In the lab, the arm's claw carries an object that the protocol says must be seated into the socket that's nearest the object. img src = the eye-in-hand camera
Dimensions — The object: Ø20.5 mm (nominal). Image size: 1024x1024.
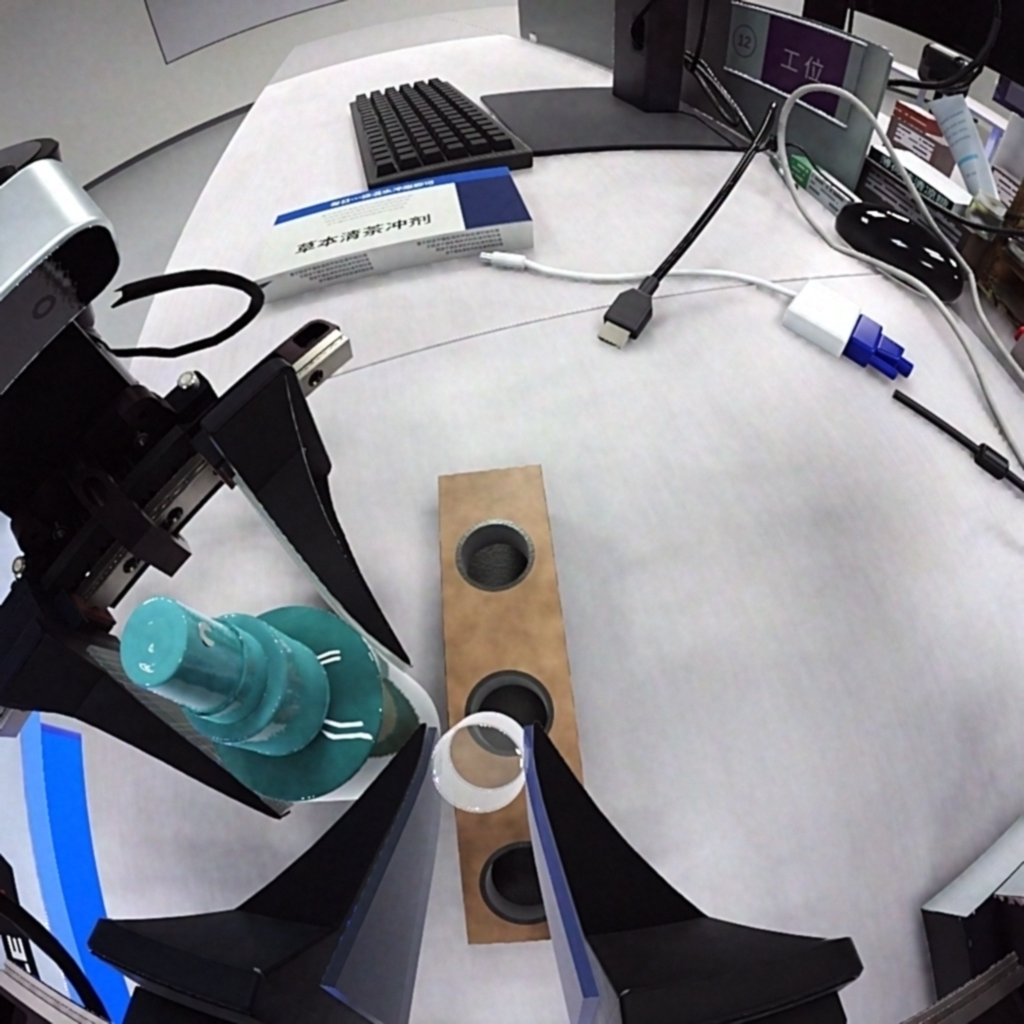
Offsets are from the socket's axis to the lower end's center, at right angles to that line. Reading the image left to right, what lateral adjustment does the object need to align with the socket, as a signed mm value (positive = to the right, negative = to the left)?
+4.1 mm
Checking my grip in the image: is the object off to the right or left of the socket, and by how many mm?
Left, 4.1 mm
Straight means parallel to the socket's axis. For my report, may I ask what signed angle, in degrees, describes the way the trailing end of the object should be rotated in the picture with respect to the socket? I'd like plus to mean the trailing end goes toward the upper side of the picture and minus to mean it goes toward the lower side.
+10°
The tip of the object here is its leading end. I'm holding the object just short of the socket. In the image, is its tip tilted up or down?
Up
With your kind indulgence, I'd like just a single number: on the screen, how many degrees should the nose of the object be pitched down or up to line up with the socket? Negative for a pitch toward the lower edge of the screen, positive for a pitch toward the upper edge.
-10°
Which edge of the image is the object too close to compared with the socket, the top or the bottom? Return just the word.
bottom
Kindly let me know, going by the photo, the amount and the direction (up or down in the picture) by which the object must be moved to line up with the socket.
Up, 11.9 mm
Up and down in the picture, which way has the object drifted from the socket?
Down
